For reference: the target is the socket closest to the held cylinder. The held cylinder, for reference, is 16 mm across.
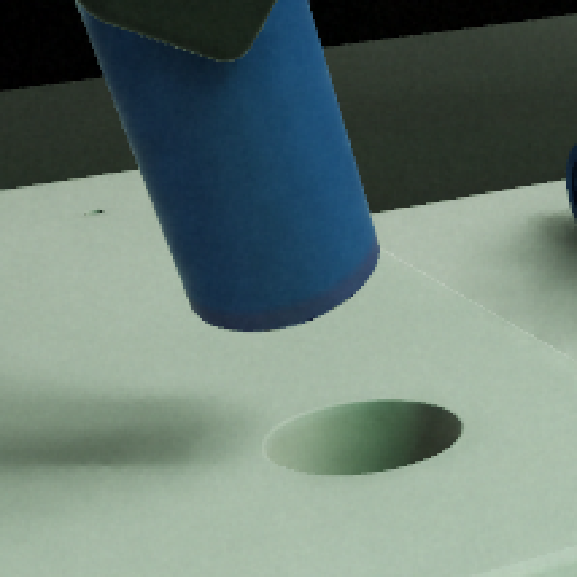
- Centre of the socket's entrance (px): (363, 434)
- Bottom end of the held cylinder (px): (286, 275)
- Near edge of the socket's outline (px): (369, 471)
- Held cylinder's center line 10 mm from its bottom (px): (251, 173)
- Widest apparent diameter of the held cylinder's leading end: 198 px
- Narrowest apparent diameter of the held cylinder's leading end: 105 px
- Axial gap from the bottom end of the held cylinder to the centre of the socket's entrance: 15.8 mm
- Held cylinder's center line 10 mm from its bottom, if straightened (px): (273, 156)
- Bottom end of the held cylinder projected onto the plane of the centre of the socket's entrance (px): (304, 454)

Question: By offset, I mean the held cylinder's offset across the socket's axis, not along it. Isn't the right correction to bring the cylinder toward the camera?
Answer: No

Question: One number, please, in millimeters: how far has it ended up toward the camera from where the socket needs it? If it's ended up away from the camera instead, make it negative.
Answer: +3.0 mm

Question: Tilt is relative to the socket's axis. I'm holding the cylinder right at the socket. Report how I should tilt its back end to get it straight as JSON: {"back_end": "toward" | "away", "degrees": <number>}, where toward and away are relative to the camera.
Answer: {"back_end": "away", "degrees": 17}

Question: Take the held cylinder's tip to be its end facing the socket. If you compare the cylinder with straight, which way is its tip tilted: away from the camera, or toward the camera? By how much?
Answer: Away from the camera, 17 degrees

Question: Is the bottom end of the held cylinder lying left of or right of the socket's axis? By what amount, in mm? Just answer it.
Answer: Left, 5.1 mm
